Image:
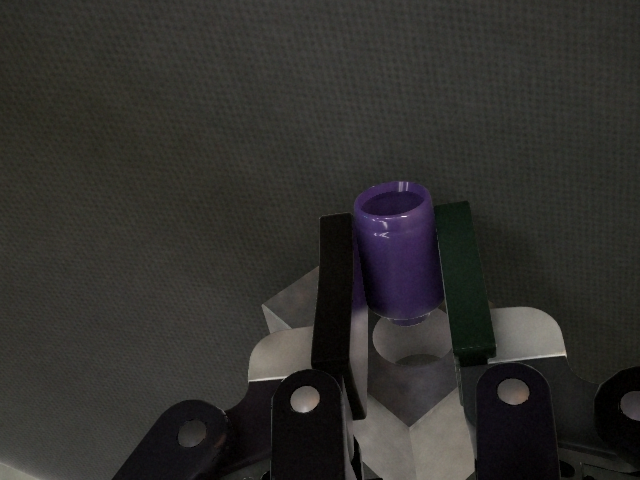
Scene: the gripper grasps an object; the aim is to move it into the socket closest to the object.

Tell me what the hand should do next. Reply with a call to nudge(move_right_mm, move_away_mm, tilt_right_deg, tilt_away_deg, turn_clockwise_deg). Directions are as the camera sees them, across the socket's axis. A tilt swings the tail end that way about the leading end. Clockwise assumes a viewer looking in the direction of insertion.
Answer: nudge(0.6, -2.8, 1, -9, 0)
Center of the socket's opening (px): [413, 334]
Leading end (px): [408, 313]
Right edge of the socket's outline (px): [455, 329]
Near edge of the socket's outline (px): [418, 366]
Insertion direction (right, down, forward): [0.17, 0.75, 0.63]
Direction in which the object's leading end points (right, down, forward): [0.18, 0.84, 0.51]
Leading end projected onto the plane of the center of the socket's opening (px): [410, 325]
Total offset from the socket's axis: 0.29 cm
